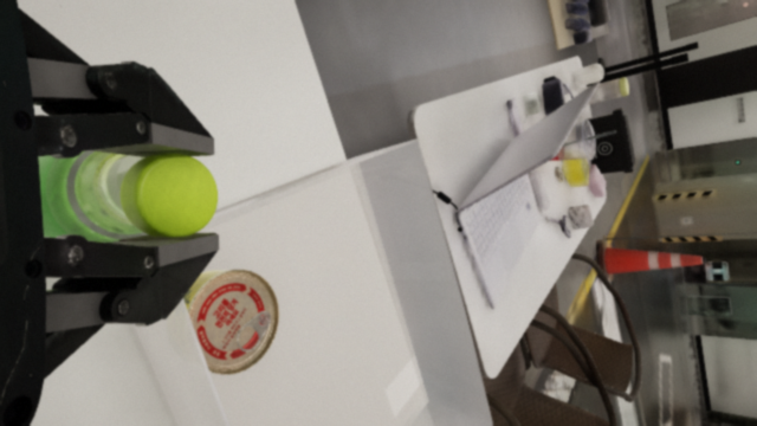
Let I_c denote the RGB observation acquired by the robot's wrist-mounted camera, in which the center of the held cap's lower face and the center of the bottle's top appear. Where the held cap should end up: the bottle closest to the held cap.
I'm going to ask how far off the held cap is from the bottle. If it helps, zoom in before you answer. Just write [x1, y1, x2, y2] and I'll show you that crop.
[100, 90, 290, 280]
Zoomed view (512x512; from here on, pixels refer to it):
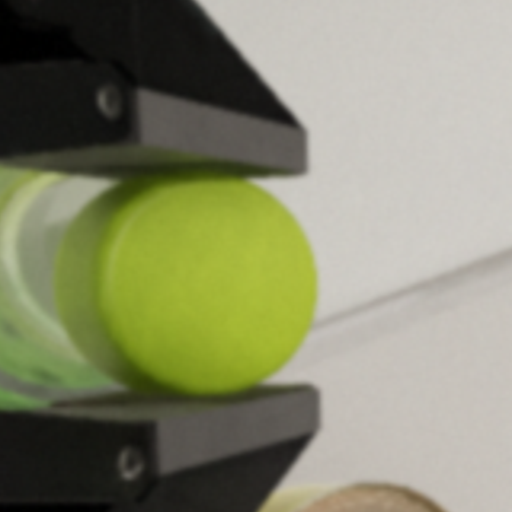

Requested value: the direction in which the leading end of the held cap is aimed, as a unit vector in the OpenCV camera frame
[-0.79, -0.01, 0.62]

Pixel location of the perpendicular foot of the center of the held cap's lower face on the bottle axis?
(182, 233)

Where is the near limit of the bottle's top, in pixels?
(49, 271)

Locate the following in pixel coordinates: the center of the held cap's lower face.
(173, 285)

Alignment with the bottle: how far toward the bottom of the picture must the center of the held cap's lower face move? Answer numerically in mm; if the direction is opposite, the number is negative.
-6.4

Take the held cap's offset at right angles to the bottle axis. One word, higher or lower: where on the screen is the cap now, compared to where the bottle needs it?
lower

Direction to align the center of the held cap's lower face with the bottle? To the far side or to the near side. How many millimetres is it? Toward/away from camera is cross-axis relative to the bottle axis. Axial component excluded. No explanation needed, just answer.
Far side, 3.6 mm

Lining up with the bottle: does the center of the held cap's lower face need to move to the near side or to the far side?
Far side

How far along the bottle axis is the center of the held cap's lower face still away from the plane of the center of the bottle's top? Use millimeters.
12.7 mm

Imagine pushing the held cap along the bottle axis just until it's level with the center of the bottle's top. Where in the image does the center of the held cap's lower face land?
(135, 294)

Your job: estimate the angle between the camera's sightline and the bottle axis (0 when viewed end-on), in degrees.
23°

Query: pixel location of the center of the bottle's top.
(143, 245)

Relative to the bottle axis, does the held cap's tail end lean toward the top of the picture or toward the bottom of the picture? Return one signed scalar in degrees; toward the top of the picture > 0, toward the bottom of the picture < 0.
-6

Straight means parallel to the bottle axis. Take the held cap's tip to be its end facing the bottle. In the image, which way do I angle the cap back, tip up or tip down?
Tip down

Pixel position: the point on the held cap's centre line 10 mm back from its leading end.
(210, 283)

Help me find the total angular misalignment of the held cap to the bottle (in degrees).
6°
